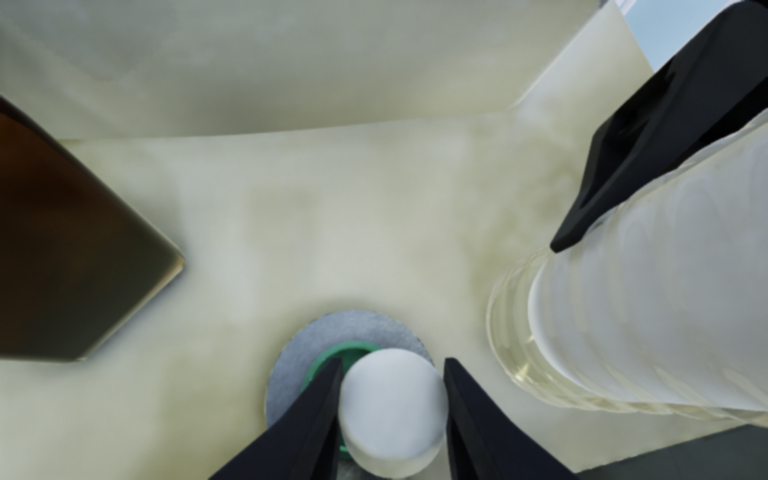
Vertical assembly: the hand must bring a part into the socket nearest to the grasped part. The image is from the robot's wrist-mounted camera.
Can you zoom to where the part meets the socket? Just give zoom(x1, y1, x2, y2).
zoom(290, 170, 600, 480)
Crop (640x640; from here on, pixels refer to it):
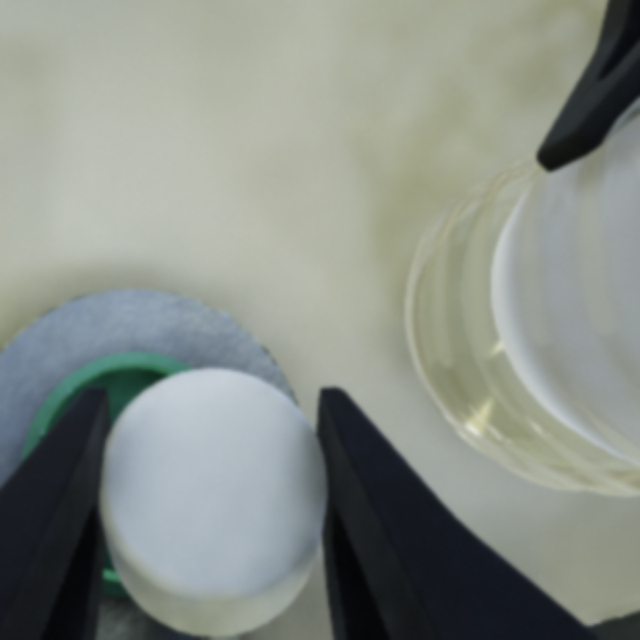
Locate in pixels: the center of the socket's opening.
[135, 467]
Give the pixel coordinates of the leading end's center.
[212, 513]
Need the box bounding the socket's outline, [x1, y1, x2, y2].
[33, 364, 233, 581]
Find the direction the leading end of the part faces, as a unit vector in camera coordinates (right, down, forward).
[0.03, 0.72, 0.69]
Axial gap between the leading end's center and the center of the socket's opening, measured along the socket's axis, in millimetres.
Can't tell exactly from nearly end-on: roughly 14 to 29 mm. A look from the side would help.
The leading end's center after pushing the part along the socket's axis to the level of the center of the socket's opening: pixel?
[196, 504]
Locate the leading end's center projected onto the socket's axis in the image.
[143, 472]
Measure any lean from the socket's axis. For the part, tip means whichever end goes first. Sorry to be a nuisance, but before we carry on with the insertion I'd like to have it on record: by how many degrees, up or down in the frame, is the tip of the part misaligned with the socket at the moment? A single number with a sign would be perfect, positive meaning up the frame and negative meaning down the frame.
-25°
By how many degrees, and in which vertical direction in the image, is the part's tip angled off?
25° down
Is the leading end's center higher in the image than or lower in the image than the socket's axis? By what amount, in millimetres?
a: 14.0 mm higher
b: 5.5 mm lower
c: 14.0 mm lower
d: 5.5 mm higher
b
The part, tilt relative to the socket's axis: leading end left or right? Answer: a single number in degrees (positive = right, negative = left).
9
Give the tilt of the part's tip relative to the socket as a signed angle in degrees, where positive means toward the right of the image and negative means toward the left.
+9°
